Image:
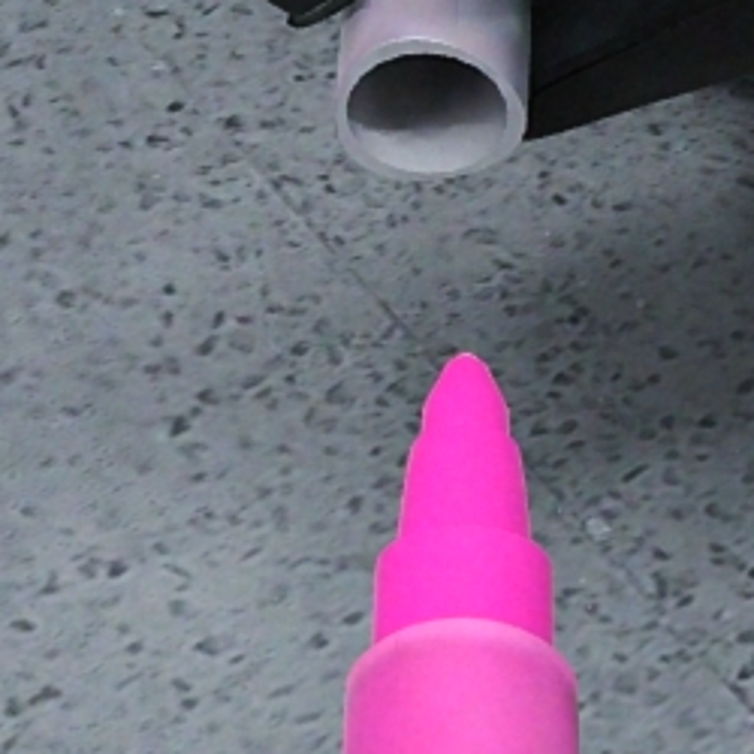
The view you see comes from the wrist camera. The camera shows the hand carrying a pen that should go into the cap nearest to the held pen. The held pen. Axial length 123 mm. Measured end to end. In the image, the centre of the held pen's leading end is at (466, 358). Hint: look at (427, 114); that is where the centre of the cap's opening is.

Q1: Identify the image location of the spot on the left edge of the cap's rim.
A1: (345, 110)

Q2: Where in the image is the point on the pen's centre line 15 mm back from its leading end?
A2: (464, 543)

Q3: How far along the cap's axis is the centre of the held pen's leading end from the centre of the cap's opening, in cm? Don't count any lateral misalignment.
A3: 2.83 cm

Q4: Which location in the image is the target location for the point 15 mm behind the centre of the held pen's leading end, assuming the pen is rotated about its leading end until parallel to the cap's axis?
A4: (459, 536)

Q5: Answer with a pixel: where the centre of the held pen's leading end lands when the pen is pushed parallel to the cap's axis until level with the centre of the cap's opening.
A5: (478, 66)

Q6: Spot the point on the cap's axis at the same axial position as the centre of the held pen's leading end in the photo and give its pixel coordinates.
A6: (410, 403)

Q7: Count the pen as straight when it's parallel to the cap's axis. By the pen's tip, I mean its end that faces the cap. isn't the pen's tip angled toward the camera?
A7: yes

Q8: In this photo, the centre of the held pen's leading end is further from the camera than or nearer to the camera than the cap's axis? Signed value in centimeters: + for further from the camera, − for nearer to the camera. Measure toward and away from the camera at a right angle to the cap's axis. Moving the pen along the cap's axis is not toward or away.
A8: -0.52

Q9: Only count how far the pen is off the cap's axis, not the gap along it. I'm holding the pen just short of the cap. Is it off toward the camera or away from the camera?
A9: It's off toward the camera.

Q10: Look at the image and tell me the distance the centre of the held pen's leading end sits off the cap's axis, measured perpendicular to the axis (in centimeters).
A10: 0.64
